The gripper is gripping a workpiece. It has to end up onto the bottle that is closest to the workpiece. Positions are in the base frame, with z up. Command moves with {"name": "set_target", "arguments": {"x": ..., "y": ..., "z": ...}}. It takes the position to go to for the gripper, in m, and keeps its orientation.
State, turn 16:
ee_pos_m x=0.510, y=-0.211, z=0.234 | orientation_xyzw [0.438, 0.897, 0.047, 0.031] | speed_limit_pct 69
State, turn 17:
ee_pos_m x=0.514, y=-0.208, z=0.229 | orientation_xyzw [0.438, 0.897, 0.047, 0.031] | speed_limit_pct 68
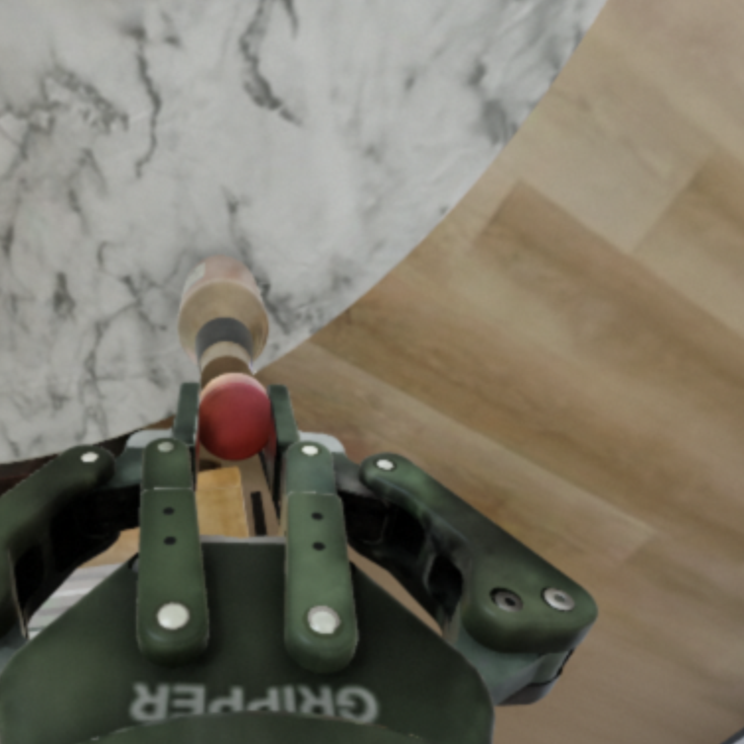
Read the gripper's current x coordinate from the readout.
0.514

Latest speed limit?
68%

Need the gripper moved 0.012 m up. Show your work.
Now at x=0.514, y=-0.208, z=0.229
Move by x=0.000, y=0.000, z=0.012
x: 0.514 + 0.000 = 0.514
y: -0.208 + 0.000 = -0.208
z: 0.229 + 0.012 = 0.241
Final answer: {"name": "set_target", "arguments": {"x": 0.514, "y": -0.208, "z": 0.241}}

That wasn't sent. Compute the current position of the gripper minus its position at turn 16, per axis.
x=0.004, y=0.003, z=-0.005
